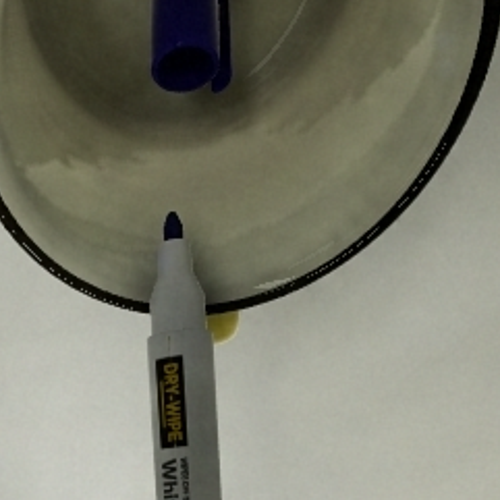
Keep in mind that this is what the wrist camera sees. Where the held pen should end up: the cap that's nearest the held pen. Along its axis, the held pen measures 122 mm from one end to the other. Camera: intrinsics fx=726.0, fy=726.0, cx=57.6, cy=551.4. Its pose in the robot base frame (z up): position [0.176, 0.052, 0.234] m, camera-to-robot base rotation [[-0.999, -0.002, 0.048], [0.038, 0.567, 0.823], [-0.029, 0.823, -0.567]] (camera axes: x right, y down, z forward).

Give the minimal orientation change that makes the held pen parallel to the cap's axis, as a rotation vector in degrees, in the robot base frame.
[8, 3, -2]
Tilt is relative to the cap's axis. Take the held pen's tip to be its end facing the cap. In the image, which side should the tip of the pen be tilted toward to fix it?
Right
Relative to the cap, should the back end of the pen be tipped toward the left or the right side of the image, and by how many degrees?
Toward the left side, 3 degrees
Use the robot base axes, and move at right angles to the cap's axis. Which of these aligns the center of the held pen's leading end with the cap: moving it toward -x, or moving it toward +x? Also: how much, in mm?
3 mm -x
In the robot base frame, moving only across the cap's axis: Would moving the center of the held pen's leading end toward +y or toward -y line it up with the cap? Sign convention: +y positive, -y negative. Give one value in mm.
0
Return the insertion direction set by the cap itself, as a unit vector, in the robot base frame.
[0.00, -0.49, -0.87]
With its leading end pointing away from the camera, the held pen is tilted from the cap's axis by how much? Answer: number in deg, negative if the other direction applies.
-8
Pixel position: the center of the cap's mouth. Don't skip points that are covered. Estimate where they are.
(185, 68)
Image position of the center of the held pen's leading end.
(171, 211)
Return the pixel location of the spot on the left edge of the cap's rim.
(156, 72)
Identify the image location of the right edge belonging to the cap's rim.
(214, 65)
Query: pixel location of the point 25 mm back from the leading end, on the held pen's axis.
(178, 322)
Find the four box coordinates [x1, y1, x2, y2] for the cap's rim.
[156, 46, 213, 89]
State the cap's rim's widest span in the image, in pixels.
59
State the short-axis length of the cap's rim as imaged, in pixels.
42
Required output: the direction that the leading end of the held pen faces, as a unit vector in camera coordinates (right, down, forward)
[-0.07, -1.00, -0.04]
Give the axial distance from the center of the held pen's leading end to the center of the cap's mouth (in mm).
35
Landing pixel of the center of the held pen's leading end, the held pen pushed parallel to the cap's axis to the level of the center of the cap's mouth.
(170, 69)
